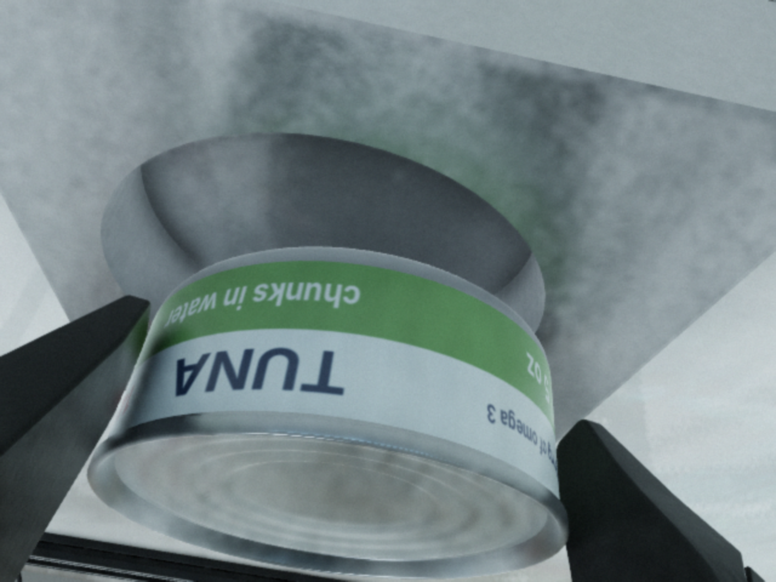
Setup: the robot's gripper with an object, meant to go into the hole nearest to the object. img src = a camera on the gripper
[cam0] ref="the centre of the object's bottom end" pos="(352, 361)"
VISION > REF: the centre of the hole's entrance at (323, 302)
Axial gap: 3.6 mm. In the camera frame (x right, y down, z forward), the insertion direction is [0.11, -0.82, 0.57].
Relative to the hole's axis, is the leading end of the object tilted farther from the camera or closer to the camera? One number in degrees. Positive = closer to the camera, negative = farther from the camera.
-1
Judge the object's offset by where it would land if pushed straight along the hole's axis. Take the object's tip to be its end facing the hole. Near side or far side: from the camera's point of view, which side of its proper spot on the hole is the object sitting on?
Far side
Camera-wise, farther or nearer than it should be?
Farther
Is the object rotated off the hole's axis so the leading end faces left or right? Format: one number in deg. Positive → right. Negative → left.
-1
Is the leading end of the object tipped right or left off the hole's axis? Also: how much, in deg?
left, 1°
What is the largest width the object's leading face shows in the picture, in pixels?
380 px
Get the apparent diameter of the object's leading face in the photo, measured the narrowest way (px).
190 px
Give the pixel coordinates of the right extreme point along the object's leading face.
(530, 391)
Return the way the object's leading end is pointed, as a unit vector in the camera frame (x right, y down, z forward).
[0.10, -0.80, 0.59]
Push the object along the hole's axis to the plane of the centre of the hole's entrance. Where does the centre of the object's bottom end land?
(355, 347)
